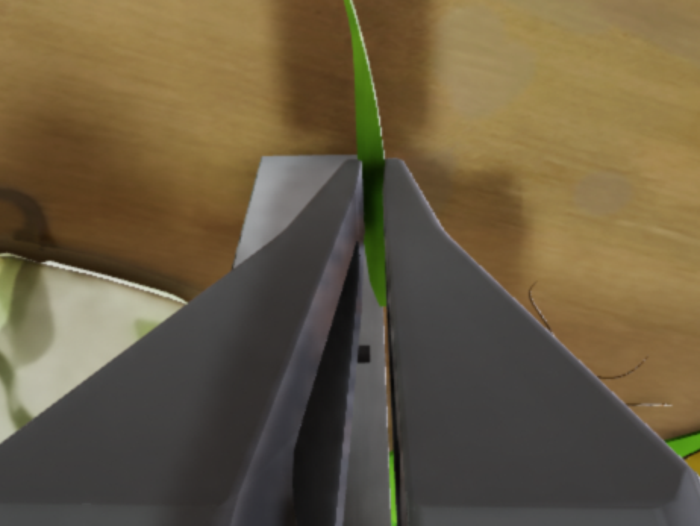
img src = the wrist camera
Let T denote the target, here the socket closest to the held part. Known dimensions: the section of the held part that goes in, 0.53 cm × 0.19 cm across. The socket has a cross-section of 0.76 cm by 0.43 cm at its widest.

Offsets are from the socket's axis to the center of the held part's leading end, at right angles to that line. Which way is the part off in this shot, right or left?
It's off to the right.
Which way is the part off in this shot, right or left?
It's off to the right.
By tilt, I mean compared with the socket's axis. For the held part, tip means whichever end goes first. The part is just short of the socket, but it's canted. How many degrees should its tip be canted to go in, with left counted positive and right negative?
+5°
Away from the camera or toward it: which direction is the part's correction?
Toward the camera.
